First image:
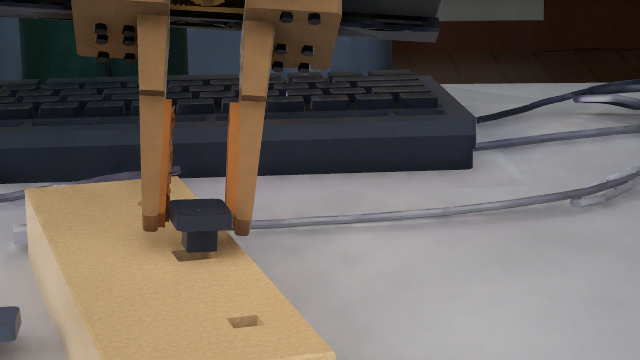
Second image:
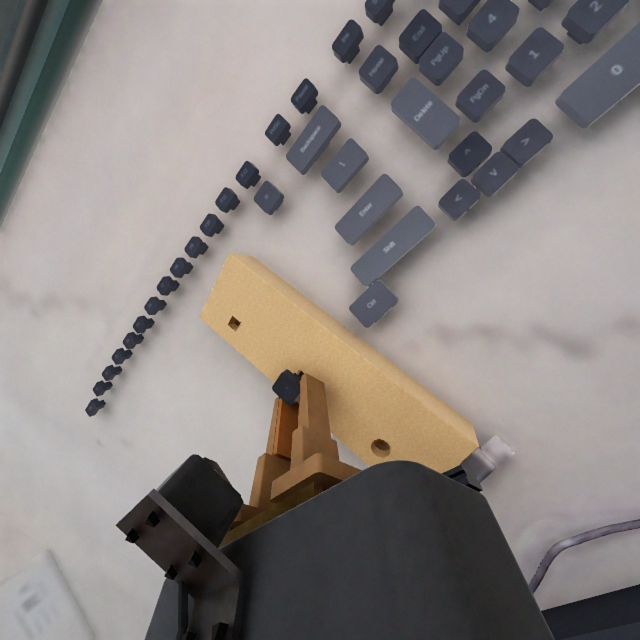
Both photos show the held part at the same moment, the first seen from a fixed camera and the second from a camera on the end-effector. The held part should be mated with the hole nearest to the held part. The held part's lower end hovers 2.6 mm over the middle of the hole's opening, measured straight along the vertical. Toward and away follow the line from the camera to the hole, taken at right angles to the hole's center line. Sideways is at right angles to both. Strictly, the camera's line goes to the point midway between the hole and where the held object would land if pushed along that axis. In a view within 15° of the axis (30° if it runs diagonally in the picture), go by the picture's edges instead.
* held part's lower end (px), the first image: (199, 247)
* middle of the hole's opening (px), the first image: (194, 254)
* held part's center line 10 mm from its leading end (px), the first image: (200, 212)
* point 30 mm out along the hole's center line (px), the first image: (190, 148)
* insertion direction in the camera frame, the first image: [0.01, 0.97, 0.24]
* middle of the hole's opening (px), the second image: (301, 381)
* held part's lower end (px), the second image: (296, 381)
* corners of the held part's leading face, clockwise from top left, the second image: (294, 372), (305, 381), (298, 391), (288, 381)
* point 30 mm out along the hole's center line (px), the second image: (276, 401)
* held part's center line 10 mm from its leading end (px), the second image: (287, 388)
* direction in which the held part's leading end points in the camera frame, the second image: [0.43, -0.15, 0.89]
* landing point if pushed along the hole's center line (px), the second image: (298, 380)
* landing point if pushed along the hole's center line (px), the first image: (199, 256)
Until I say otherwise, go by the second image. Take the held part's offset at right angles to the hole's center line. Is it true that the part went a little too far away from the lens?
Yes
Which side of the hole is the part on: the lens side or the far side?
the far side
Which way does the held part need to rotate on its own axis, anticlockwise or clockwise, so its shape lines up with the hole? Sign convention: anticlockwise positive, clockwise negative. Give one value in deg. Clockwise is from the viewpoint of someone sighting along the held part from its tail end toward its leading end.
+0.8
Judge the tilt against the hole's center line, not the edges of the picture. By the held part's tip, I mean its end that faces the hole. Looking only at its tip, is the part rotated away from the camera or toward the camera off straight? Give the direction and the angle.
Toward the camera, 3.8°
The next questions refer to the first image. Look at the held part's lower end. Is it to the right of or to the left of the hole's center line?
right
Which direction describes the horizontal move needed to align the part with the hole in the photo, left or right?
Left
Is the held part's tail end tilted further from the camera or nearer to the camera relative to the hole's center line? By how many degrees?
1.9 deg nearer
